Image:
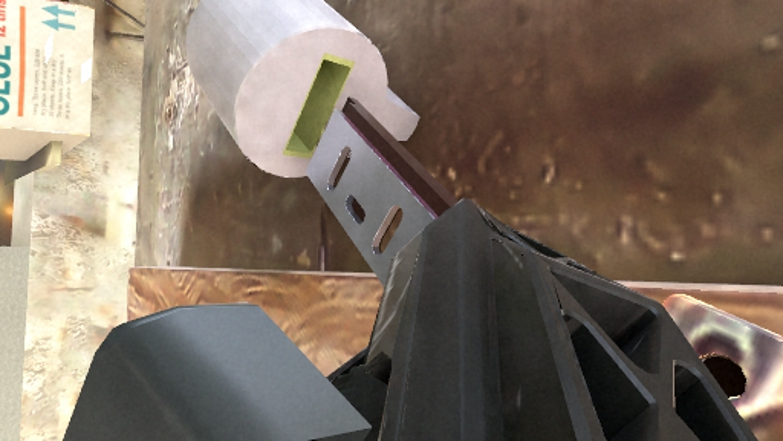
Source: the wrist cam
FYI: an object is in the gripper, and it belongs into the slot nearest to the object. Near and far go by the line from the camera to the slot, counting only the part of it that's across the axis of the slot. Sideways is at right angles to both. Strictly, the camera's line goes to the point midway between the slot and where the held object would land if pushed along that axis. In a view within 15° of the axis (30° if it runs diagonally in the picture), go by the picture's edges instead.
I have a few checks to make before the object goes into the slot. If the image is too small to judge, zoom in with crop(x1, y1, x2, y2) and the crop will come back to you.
crop(180, 50, 470, 340)
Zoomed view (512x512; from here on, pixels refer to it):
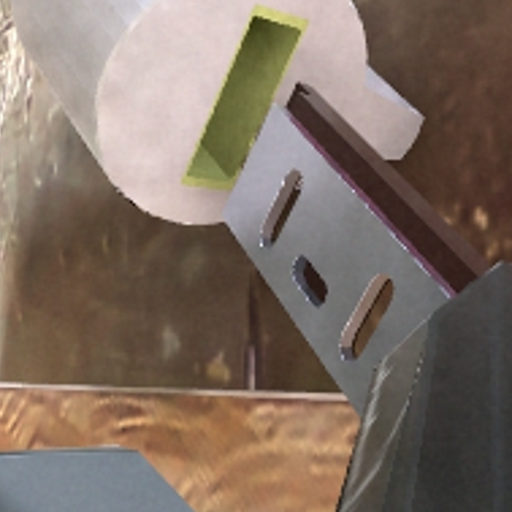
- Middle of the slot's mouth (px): (241, 104)
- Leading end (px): (264, 152)
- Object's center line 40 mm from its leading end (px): (397, 313)
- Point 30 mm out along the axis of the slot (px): (343, 219)
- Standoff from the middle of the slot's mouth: 10.4 mm
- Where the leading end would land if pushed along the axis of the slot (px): (233, 115)
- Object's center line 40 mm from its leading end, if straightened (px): (417, 330)
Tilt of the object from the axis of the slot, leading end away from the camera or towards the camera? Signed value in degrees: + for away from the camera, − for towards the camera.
8
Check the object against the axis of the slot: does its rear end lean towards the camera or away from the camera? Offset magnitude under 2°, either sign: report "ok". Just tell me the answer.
Towards
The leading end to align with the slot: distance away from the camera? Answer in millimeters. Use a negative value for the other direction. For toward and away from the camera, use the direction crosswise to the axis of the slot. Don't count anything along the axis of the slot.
-0.5
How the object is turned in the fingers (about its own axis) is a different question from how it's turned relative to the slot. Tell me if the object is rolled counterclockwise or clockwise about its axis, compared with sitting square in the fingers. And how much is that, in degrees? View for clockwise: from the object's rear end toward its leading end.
Counterclockwise, 1°
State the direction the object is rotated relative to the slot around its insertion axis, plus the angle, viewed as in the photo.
clockwise, 2°
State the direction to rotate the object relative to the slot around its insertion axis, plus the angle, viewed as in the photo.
counterclockwise, 2°
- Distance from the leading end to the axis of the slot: 2.2 mm
